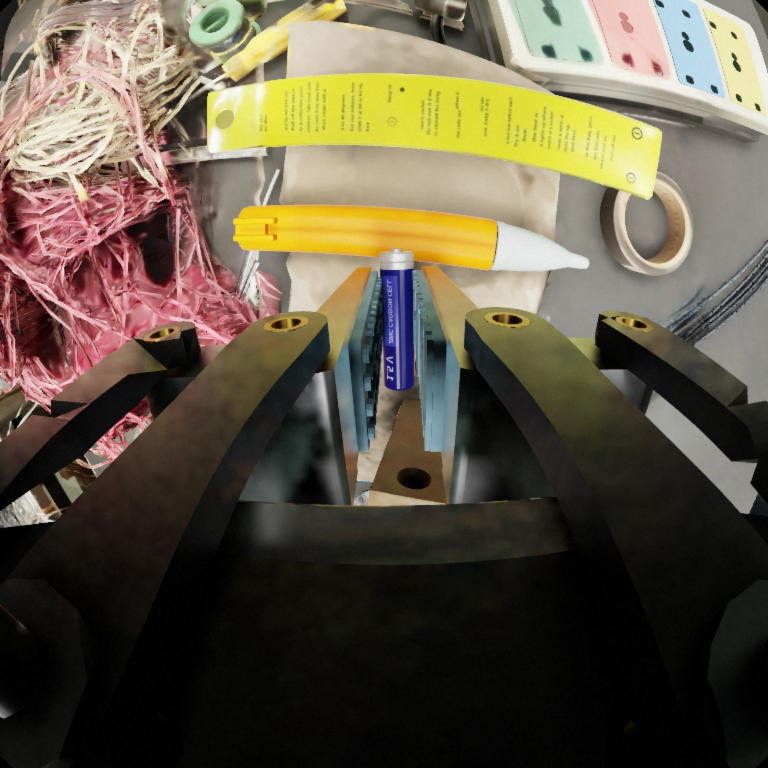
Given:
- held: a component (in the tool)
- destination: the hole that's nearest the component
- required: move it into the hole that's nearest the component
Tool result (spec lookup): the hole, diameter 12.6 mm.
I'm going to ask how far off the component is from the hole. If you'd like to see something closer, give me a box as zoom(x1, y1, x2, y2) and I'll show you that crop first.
zoom(250, 240, 530, 520)
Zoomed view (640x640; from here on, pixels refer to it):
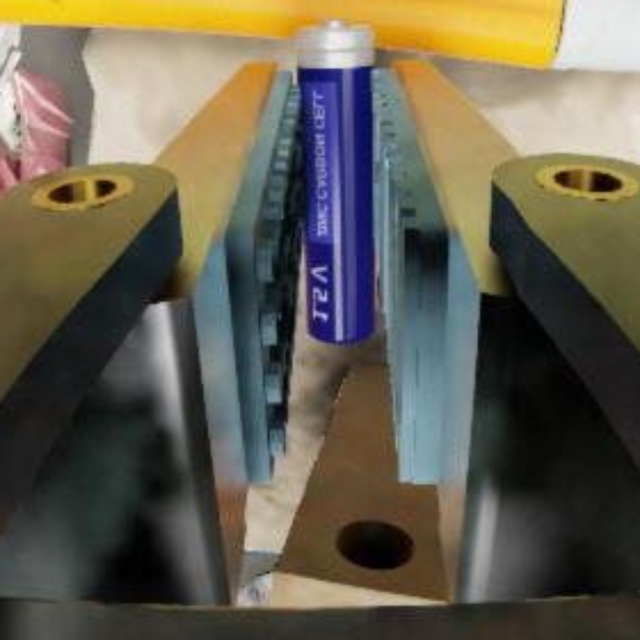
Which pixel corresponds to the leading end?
(342,331)
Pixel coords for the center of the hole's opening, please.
(375,544)
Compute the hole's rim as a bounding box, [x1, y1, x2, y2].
[335, 520, 415, 569]
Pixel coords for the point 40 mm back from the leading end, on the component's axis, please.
(335,53)
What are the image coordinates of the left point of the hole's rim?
(335,539)
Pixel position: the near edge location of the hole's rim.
(372,569)
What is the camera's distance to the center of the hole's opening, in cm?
13.3 cm
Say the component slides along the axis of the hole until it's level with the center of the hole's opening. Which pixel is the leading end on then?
(321,511)
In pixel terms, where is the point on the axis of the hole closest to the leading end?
(404,359)
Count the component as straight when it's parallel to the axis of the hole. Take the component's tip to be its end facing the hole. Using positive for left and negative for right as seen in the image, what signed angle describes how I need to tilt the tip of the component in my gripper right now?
7°
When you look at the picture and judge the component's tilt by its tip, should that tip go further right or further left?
The tip should go further left.
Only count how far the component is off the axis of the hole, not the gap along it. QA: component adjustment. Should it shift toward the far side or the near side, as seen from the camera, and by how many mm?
Near side, 7.0 mm
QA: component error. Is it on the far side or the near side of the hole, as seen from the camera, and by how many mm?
Far side, 7.0 mm
